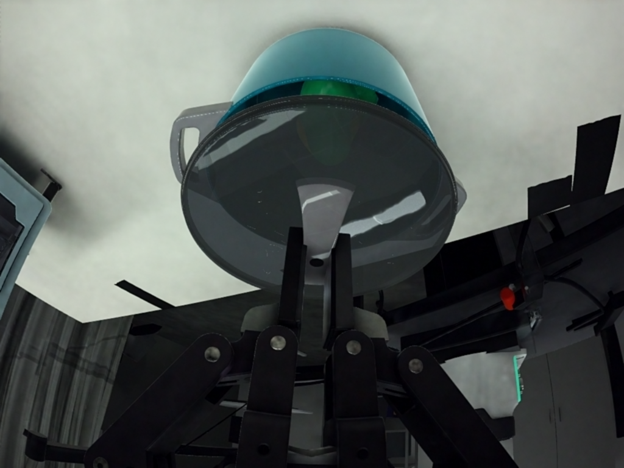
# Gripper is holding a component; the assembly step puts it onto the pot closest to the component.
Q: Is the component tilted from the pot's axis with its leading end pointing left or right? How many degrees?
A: 1 degree left
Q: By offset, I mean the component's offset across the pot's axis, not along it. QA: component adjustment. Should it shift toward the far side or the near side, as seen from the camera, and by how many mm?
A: Far side, 4.7 mm
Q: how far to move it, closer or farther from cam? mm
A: farther, 4.7 mm
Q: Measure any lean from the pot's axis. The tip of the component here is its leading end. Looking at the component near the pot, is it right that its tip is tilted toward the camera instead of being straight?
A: No
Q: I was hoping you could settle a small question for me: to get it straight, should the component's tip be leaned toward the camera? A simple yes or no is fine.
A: Yes
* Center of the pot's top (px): [321, 187]
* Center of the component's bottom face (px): [318, 223]
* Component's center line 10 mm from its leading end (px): [317, 242]
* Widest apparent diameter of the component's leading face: 273 px
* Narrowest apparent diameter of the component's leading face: 197 px
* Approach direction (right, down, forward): [0.07, -0.81, 0.59]
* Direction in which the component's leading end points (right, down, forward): [0.04, -0.76, 0.64]
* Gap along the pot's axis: 25.5 mm
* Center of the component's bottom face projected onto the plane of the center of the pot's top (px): [321, 179]
